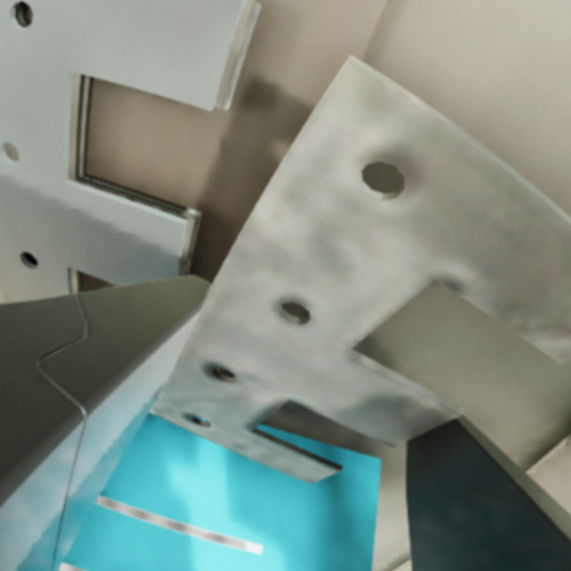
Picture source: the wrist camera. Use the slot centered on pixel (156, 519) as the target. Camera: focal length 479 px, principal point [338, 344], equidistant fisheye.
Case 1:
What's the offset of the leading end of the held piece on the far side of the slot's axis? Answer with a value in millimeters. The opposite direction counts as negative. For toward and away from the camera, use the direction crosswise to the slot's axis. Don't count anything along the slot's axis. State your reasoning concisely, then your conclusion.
Leading end at [232, 448], slot at [156, 519]
Gap along the axis ≈ 9.1 mm
Pushed straight in, it lands at [227, 461]
Its miss has a component of 76.8 px farther from the camera
Scale that way ≈ 3.39 px/mm
Offset = 76.8 / 3.39 = 22.7 mm
So: 22.7

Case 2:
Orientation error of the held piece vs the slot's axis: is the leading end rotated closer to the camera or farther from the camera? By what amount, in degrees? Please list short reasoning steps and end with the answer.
Leading end at [232, 448]
50 mm back along its center line: [317, 379]
If it were straight, that would be at [280, 336]
The difference has a component of 26.3 px closer to the camera
At about 4.33 px/mm, that's 26.3 / 4.33 = 6.1 mm
Its back end leans asin(6.1 / 50) = 7° that way, so its leading end points farther from the camera
So: 7 degrees farther

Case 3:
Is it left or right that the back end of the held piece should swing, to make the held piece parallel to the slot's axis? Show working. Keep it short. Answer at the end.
Leading end at [232, 448]
50 mm back along its center line: [317, 379]
If it were straight, that would be at [280, 336]
The difference has a component of 45.9 px right
At about 5.47 px/mm, that's 45.9 / 5.47 = 8.4 mm
Its back end leans asin(8.4 / 50) = 10° that way, so its leading end points left
So: Left

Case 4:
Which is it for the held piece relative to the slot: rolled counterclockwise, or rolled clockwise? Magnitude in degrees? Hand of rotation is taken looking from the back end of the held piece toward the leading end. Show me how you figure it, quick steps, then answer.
Across its leading end, its midline runs from [149, 409] to [311, 482]
Matched to the slot, that would run from [147, 414] to [312, 477]
So it's rolled about 3° clockwise
So: 3 degrees clockwise
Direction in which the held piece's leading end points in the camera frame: [-0.49, 0.43, 0.76]
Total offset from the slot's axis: 26.9 mm
